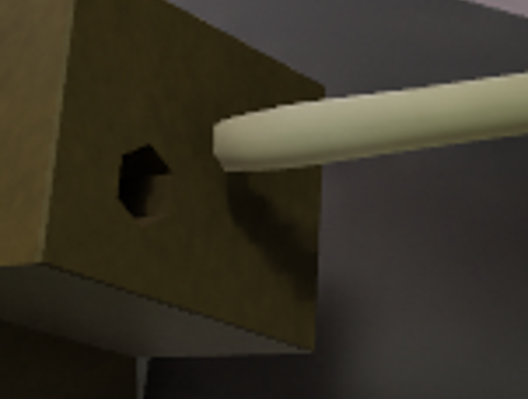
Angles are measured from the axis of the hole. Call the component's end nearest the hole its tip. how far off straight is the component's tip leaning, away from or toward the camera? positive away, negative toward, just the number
-10°

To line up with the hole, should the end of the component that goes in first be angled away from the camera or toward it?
away

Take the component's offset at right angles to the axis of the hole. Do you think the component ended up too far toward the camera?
No

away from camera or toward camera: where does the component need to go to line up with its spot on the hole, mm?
toward camera, 8.7 mm

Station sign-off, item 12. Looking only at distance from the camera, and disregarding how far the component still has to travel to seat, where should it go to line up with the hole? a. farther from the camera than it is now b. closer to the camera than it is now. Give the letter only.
b

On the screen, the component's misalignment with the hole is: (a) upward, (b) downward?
(a) upward

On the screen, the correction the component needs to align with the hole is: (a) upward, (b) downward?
(b) downward
